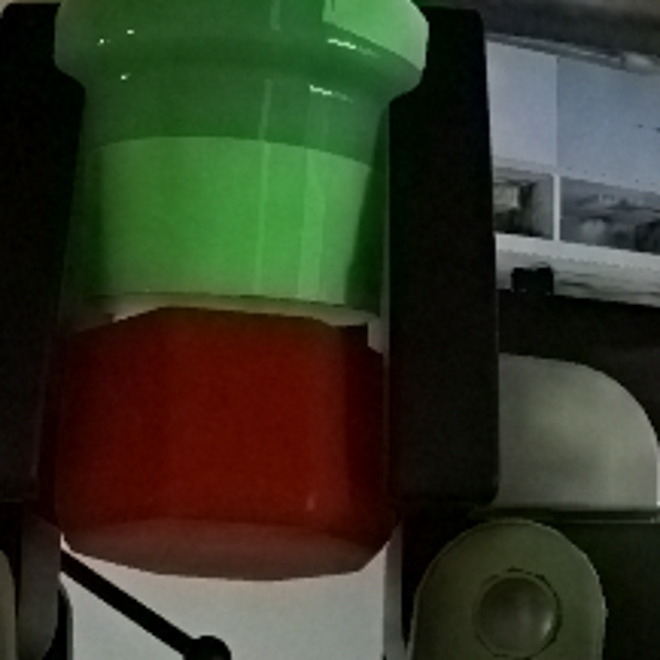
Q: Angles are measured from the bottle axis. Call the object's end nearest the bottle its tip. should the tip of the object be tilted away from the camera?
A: no
